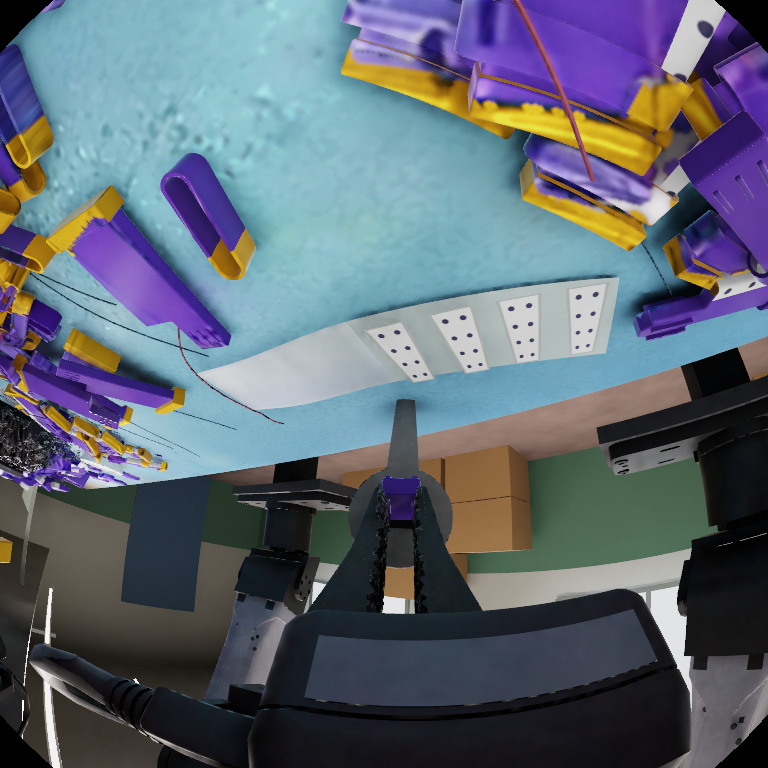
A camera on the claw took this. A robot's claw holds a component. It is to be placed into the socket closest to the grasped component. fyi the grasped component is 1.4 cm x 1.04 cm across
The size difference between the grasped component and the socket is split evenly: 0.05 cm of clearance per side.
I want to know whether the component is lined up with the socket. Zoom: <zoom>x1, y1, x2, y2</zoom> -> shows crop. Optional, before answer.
<zoom>350, 450, 450, 550</zoom>
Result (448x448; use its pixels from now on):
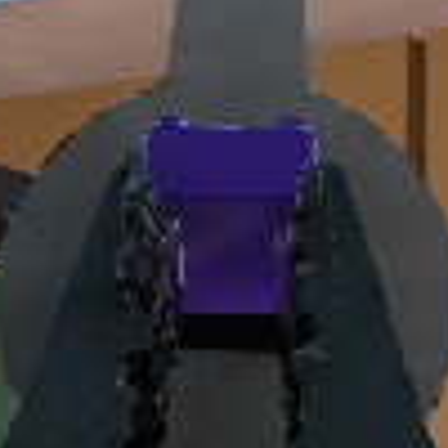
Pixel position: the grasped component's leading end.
[230, 281]
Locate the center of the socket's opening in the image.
[226, 299]
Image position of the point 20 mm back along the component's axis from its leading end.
[228, 181]
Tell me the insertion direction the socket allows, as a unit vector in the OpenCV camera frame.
[0.05, 0.47, 0.88]
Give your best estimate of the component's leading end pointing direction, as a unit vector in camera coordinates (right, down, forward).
[0.05, 0.72, 0.69]
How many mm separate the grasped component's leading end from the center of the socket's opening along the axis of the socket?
Hard to tell when looking along the axis: roughly 14 to 32 mm. A look from the side would help.
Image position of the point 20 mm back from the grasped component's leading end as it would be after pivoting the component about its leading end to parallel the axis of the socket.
[229, 252]
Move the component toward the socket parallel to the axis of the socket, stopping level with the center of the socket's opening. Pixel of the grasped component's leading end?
[231, 304]
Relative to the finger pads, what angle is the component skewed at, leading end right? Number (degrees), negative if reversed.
0
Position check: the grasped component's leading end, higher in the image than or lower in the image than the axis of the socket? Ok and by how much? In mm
lower, 0.6 mm
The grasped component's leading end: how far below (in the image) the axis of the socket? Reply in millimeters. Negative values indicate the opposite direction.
0.6
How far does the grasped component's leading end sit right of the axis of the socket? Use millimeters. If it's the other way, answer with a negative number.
0.5
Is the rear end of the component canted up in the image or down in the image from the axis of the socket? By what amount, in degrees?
up, 18 degrees
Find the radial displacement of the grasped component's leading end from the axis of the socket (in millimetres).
0.8 mm
